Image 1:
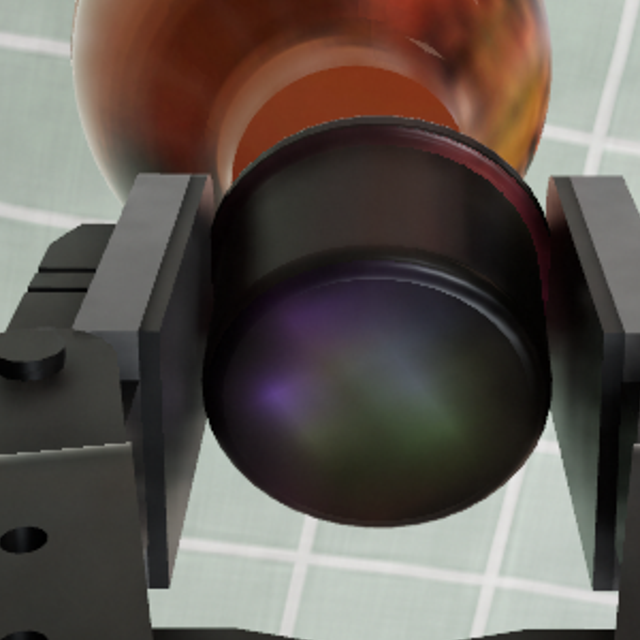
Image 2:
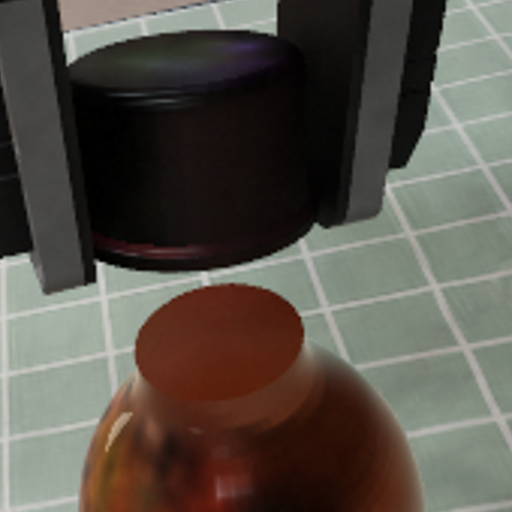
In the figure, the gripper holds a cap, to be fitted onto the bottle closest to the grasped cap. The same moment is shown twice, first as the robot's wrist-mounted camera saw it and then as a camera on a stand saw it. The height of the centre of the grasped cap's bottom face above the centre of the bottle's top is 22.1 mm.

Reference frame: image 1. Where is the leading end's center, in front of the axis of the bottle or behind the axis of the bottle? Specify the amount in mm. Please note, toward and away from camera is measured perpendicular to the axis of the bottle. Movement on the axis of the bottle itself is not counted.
0.2 mm behind
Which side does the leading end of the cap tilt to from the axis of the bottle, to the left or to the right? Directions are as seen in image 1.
Right
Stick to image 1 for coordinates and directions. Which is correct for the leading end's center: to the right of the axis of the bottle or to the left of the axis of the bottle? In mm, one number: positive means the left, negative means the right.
-0.3
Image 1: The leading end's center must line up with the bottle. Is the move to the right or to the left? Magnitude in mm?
0.3 mm left
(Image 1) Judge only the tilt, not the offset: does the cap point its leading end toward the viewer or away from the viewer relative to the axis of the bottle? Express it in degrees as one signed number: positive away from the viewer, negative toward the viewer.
-8
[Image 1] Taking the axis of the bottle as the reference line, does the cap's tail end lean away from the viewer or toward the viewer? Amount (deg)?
8° away
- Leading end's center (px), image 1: (380, 263)
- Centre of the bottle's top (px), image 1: (351, 180)
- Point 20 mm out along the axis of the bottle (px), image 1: (374, 253)
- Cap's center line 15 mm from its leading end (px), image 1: (377, 361)
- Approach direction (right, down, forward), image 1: [-0.12, -0.29, 0.95]
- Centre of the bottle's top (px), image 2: (217, 339)
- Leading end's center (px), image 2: (193, 219)
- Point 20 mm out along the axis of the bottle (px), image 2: (198, 231)
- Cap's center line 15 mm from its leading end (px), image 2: (184, 106)
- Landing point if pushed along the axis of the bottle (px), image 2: (215, 339)
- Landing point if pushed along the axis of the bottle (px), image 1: (354, 180)
